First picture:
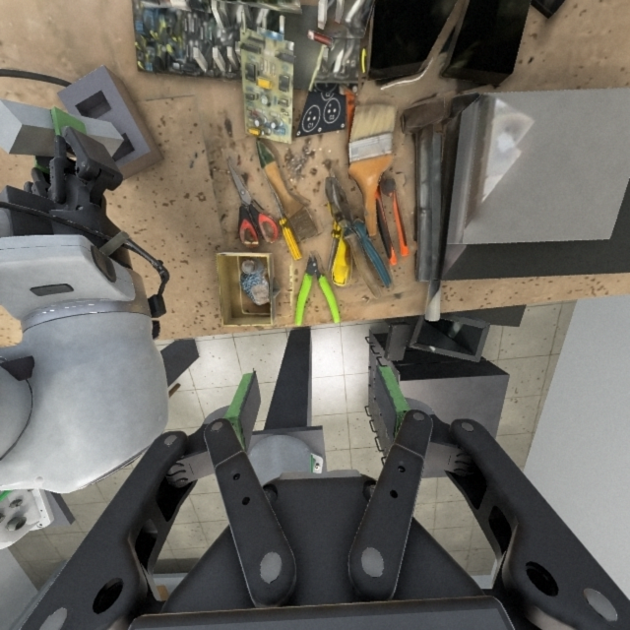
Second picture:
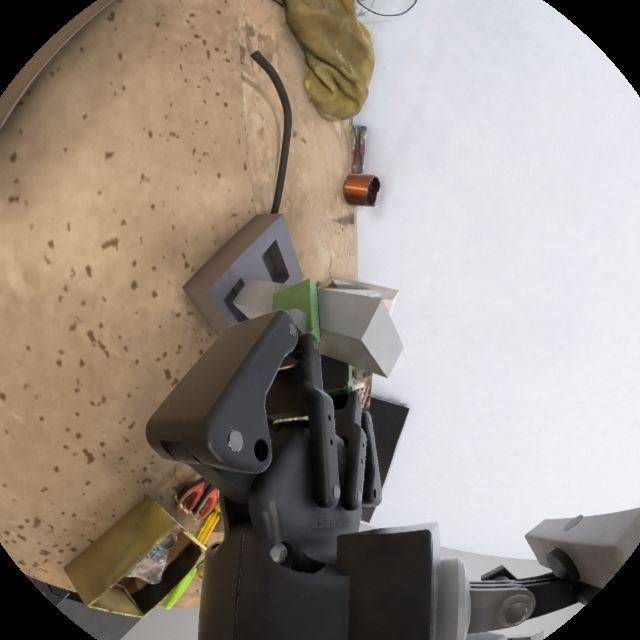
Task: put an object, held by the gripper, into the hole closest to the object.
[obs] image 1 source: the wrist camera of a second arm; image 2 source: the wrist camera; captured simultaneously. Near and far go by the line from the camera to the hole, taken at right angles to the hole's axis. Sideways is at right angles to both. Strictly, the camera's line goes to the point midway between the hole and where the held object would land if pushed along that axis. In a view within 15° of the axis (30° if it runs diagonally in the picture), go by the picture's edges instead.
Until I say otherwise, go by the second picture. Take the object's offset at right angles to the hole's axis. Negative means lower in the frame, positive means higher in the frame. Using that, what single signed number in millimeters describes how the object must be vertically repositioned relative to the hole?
-2.4 mm
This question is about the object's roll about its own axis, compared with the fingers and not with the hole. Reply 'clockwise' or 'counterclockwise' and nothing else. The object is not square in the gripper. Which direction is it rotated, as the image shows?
counterclockwise
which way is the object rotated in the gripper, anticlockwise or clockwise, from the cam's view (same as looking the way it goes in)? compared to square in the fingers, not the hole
anticlockwise
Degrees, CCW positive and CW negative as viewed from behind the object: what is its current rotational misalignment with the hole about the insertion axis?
7.6°
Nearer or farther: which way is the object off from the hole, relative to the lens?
Farther
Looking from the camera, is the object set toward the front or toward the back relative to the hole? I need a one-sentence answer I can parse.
It is set toward the back.
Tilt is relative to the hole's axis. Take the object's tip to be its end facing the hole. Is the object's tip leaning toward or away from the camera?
It's leaning away from the camera.
